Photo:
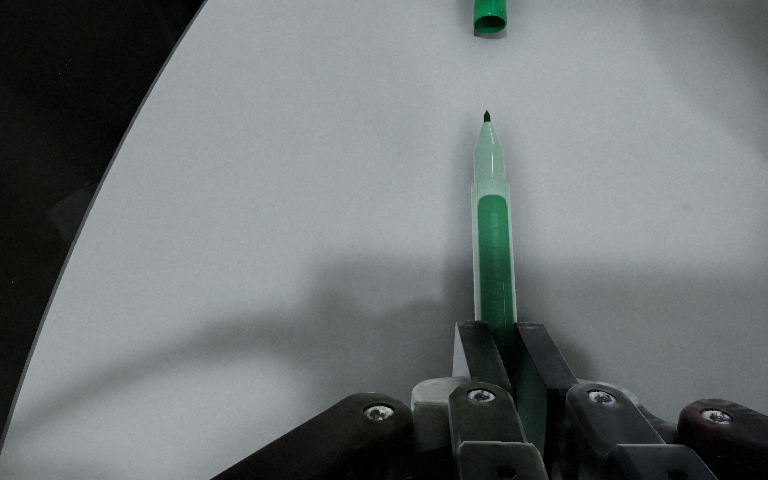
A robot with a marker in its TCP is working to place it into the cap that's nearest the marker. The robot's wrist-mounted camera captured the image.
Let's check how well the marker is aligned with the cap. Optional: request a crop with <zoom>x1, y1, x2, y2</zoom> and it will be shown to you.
<zoom>360, 0, 610, 250</zoom>
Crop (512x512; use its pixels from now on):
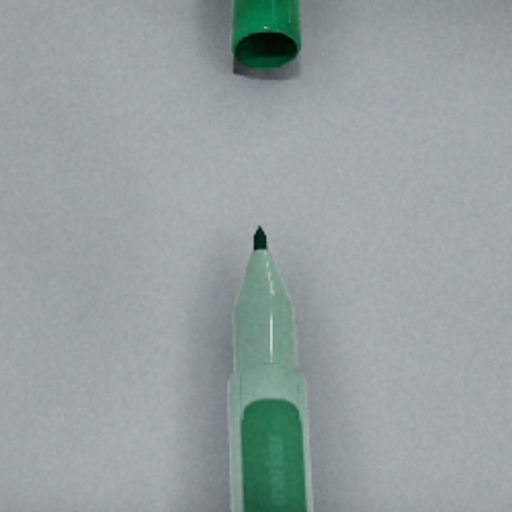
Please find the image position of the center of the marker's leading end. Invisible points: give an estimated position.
(259, 224)
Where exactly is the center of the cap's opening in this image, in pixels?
(266, 49)
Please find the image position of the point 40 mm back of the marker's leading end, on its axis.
(271, 485)
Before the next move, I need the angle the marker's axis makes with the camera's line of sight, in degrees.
56°
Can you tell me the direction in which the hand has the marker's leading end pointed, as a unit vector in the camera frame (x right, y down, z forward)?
[0.02, -0.91, 0.41]
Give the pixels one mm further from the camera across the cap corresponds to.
4.0
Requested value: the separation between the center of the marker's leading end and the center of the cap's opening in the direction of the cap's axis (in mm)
29.7 mm
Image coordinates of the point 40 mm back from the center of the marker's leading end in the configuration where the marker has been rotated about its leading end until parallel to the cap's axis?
(259, 499)
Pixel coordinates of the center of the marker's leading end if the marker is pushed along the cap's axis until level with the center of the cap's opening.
(259, 40)
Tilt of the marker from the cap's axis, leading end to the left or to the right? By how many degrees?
left, 2°
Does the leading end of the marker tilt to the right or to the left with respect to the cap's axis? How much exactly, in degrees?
left, 2°
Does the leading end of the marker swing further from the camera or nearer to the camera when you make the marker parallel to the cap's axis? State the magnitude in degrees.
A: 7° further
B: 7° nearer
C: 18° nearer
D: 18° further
B
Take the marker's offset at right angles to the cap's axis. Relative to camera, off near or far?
Near
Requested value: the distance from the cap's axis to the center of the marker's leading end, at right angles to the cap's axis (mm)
2.7 mm
